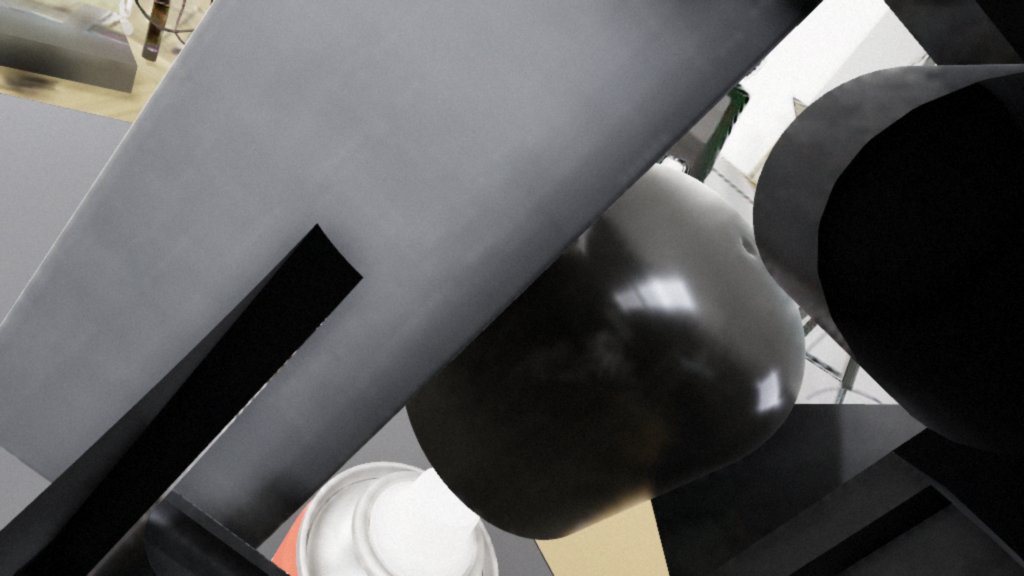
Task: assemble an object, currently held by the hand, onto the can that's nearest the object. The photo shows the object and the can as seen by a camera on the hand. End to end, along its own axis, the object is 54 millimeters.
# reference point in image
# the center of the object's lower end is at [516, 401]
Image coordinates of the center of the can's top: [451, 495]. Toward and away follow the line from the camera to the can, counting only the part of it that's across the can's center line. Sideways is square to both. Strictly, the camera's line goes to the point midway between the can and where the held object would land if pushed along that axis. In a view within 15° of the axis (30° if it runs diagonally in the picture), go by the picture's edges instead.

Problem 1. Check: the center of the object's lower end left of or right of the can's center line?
left
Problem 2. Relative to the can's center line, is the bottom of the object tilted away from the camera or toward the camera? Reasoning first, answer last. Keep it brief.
If it were straight, the object would be seen about 55° from end-on
It's seen about 49° from end-on
Its top leans 55 - 49 = 6° toward the camera, so its bottom points away from the camera
So: away
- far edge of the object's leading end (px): [566, 343]
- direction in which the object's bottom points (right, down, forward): [-0.63, 0.53, 0.57]
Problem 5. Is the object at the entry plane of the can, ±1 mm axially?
no
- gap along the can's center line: 30.2 mm
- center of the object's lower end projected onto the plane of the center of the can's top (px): [446, 490]
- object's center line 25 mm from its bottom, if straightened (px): [587, 310]
